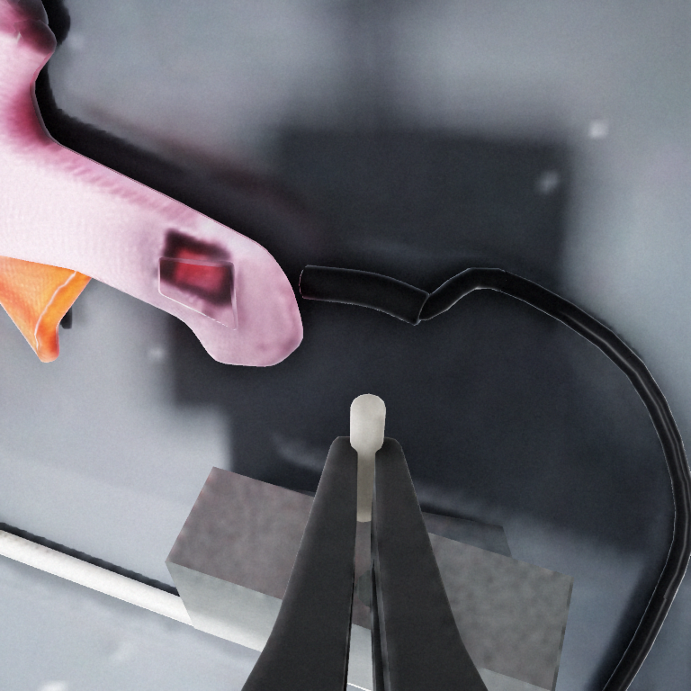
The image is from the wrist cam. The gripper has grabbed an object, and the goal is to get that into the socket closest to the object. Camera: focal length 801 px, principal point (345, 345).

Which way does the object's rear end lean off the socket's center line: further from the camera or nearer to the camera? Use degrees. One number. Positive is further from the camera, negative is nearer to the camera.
2
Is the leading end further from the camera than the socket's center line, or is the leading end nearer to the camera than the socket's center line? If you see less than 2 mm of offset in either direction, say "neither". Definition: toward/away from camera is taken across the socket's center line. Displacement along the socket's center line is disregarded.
further
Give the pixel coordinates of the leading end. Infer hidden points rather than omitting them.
(363, 510)
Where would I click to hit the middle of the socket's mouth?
(376, 588)
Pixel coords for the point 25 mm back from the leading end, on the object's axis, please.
(367, 419)
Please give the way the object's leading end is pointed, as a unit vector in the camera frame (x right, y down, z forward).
[-0.01, 0.64, 0.77]
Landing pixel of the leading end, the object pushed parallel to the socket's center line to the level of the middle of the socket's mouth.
(362, 568)
